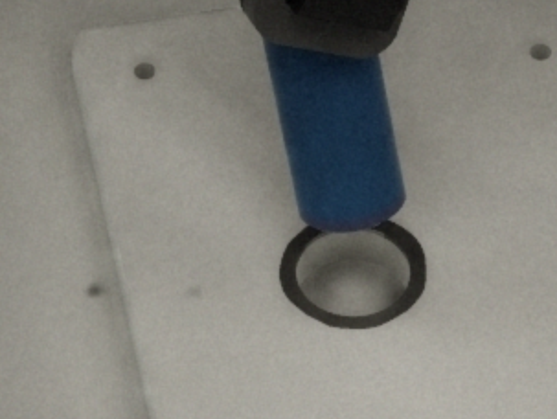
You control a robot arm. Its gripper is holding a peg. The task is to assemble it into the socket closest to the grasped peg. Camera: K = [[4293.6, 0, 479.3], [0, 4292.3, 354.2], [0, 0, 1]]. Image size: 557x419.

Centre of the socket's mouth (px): (353, 270)
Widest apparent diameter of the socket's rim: 114 px
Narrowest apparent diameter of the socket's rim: 90 px
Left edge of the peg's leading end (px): (298, 213)
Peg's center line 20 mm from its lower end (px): (329, 88)
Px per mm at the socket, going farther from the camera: 5.3
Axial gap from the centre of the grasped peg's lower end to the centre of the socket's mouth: 1.57 cm
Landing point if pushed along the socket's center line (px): (351, 271)
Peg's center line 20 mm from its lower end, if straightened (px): (354, 117)
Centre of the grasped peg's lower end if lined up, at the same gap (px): (354, 205)

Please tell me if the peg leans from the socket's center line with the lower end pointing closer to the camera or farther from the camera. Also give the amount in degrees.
Closer, 20°

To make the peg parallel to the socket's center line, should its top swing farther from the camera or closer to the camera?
Closer

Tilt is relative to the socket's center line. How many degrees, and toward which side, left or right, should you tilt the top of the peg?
11 degrees, right

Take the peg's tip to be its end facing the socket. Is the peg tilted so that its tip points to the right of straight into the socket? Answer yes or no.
yes
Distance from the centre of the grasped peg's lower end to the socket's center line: 0.03 cm
